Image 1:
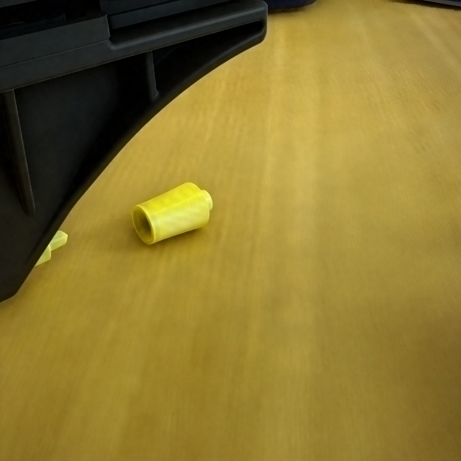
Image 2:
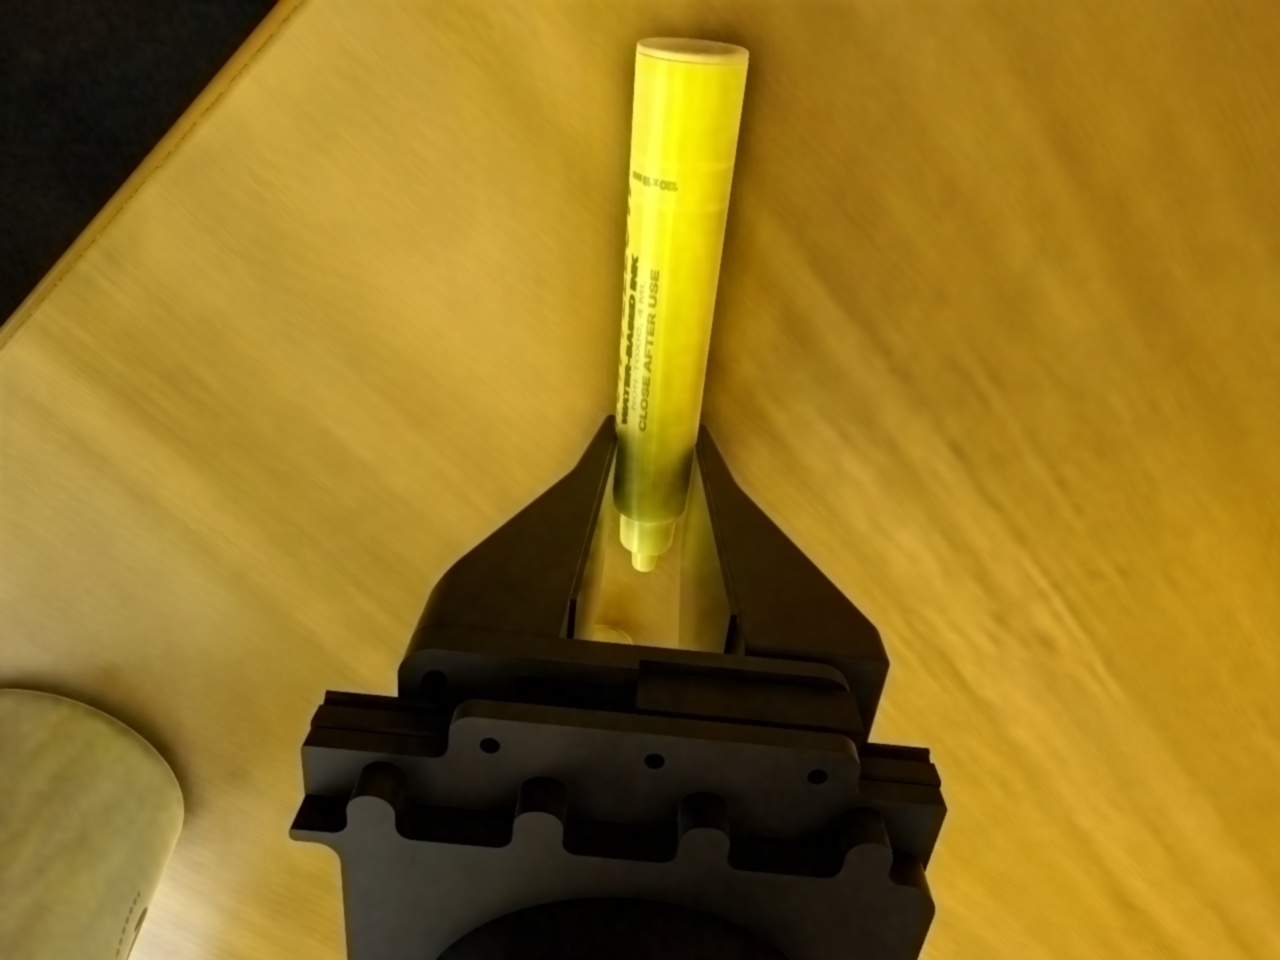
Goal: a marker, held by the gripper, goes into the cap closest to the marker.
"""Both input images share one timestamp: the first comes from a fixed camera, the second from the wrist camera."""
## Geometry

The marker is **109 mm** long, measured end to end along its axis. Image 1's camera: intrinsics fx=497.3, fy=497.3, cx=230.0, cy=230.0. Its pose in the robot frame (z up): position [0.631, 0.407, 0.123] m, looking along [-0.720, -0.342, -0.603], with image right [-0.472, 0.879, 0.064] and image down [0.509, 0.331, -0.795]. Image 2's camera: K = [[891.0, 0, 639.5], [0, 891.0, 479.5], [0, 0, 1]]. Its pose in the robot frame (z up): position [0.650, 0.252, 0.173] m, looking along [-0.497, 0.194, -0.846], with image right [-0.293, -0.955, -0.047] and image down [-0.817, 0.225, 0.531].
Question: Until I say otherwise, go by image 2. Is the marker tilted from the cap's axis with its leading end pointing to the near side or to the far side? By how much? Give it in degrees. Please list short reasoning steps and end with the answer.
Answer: If it were straight, the marker would be seen about 52° from end-on
It's seen about 51° from end-on
Its back end leans 52 - 51 = 1° to the near side, so its leading end points to the far side
Answer: far side, 1°
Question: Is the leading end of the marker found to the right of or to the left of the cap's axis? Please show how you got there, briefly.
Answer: Leading end at (643, 571), cap at (602, 645)
Gap along the axis ≈ 25.7 mm
Pushed straight in, it lands at (633, 654)
Its miss has a component of 31.9 px right
Scale that way ≈ 4.08 px/mm
Offset = 31.9 / 4.08 = 7.8 mm
Answer: right
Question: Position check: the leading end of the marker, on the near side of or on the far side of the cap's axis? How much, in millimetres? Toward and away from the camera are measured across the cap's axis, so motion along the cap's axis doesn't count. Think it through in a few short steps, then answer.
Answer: Image 2: leading end at (643, 571), cap at (602, 645)
Image 1: leading end at (67, 235), cap at (142, 225)
Let g be the gap along the axis, d the offset away from image 2's camera, and s the offset to the right in image 2
s ≈ 7.8 mm
In image 2 it looks 17.4 mm out along the axis: 0.73 g + 0.68 d - 0.02 s = 17.4
In image 1 it looks -6.6 mm across the axis (down is positive): 0.76 d - 0.65 s = -6.6
Solving: g = 25.9 mm, d = -2.0 mm
Answer: near side, 2.0 mm
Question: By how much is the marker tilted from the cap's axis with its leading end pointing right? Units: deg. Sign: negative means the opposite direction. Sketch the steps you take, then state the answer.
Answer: Leading end at (643, 571)
50 mm back along its center line: (661, 374)
If it were straight, that would be at (665, 373)
The difference has a component of 3.8 px left
At about 5.04 px/mm, that's 3.8 / 5.04 = 0.8 mm
Its back end leans asin(0.8 / 50) = 1° that way, so its leading end points right
Answer: 1
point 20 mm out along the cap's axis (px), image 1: (93, 244)
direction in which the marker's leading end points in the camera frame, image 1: [0.76, -0.35, 0.56]
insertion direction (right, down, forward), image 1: [0.77, -0.35, 0.54]
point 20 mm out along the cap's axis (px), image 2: (608, 582)
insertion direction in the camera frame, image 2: [-0.09, 0.84, 0.53]
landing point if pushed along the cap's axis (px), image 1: (131, 211)
